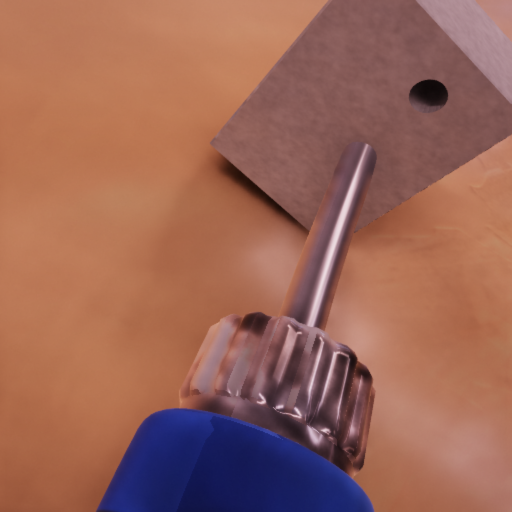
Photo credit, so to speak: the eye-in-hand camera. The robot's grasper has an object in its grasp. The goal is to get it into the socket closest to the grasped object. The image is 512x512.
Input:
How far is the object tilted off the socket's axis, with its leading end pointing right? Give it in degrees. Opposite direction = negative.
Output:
-3

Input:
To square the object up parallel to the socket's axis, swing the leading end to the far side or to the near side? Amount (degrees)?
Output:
4 deg to the far side

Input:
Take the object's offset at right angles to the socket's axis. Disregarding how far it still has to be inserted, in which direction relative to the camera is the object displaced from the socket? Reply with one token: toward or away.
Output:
away
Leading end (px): (359, 156)
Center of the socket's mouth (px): (428, 96)
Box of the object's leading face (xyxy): [342, 141, 376, 169]
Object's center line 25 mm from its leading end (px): (333, 235)
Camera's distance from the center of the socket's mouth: 13.5 cm
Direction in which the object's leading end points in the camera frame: [0.33, -0.74, 0.59]
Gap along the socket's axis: 27.0 mm
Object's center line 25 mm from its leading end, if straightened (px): (328, 226)
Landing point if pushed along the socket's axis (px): (384, 100)
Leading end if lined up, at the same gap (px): (409, 154)
